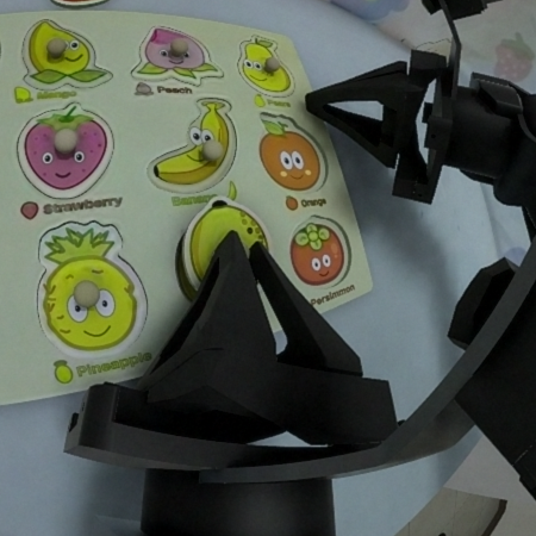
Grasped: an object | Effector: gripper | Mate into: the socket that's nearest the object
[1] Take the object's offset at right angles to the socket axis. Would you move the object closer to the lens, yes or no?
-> Yes
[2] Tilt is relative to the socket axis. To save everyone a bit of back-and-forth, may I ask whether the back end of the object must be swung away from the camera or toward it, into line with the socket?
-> Away
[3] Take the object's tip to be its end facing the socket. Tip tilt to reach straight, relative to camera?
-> 3° toward the camera.
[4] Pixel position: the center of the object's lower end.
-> [228, 254]
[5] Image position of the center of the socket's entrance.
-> [220, 266]
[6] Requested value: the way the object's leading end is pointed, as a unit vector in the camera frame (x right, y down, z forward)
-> [-0.44, 0.20, 0.88]
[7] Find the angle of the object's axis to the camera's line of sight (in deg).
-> 25°
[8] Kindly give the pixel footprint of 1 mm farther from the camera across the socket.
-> 1.7
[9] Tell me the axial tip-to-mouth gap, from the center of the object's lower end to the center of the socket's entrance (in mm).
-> 9 mm
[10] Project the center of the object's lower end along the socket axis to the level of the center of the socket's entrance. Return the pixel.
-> [221, 256]
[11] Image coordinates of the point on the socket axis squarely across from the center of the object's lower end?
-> [227, 264]
